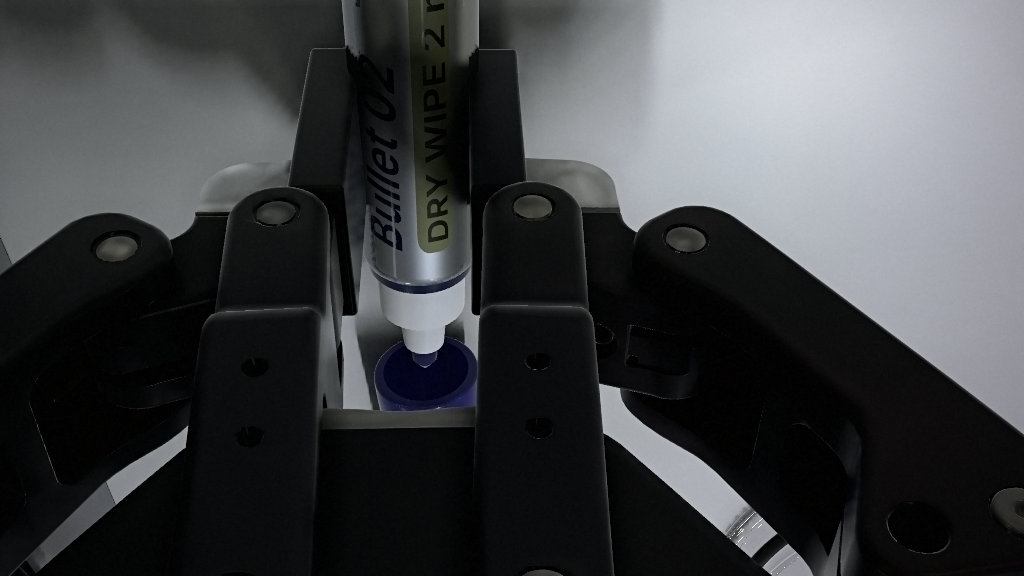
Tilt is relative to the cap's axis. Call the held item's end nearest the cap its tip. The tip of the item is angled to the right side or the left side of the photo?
It is angled to the left side.

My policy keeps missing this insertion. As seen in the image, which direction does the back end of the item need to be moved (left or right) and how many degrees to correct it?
Left, 4 degrees

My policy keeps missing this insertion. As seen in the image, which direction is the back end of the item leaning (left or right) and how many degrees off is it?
Right, 4 degrees
